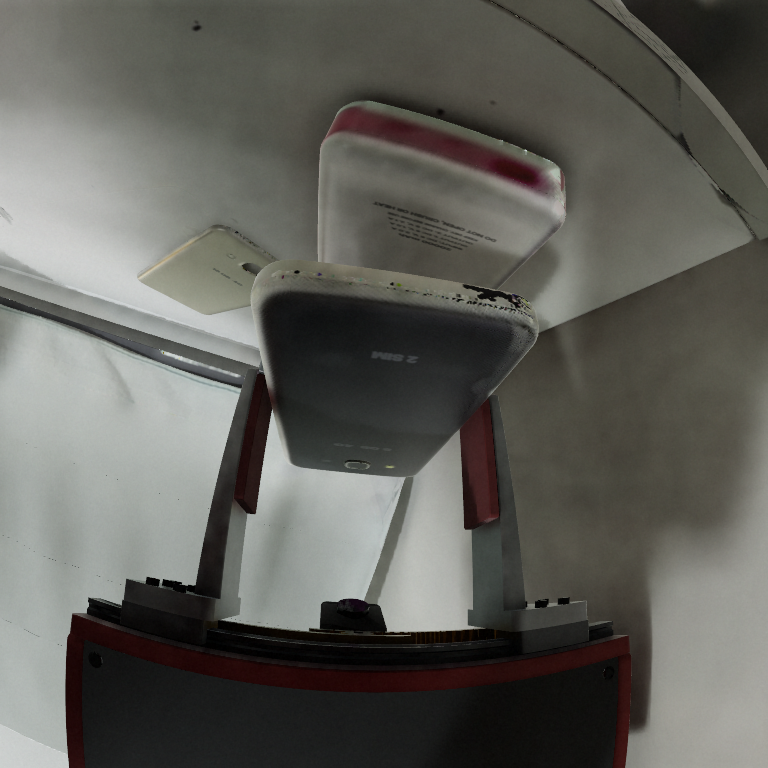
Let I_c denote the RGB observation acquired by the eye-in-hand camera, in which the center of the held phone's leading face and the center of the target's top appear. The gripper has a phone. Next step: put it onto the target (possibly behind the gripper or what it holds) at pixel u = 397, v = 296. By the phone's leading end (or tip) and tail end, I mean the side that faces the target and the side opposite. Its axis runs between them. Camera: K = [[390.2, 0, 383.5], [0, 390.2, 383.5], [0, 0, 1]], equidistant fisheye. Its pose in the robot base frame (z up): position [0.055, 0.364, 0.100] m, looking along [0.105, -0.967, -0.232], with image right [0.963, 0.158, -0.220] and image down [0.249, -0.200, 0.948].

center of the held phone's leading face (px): (368, 404)
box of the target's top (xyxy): [320, 152, 560, 360]
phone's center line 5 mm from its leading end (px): (367, 416)
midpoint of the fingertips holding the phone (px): (371, 401)
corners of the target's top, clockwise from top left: (327, 152), (560, 227), (426, 360), (320, 332)
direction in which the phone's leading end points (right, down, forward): [0.04, -0.88, 0.48]
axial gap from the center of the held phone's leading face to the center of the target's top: 49 mm
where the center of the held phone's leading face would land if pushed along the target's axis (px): (395, 292)
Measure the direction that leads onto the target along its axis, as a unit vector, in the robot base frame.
[0.00, 0.00, -1.00]
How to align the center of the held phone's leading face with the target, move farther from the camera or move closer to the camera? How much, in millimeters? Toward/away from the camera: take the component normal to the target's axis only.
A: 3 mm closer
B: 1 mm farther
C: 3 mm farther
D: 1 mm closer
C
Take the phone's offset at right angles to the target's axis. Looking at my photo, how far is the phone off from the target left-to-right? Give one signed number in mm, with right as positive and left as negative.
-1 mm
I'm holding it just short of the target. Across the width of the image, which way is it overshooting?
To the left.
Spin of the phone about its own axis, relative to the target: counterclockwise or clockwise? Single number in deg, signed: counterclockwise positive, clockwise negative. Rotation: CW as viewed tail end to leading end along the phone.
+1.9
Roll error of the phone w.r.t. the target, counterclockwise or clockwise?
counterclockwise
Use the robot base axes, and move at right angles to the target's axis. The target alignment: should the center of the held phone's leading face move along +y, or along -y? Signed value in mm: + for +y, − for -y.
-3
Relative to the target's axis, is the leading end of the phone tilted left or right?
left
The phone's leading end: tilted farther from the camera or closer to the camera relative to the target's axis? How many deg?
farther, 15.5°
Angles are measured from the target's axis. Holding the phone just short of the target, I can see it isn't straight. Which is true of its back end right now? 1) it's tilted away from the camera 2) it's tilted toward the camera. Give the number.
2
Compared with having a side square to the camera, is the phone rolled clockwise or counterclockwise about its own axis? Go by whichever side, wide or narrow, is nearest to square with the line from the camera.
clockwise
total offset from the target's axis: 3 mm
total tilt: 17.7°
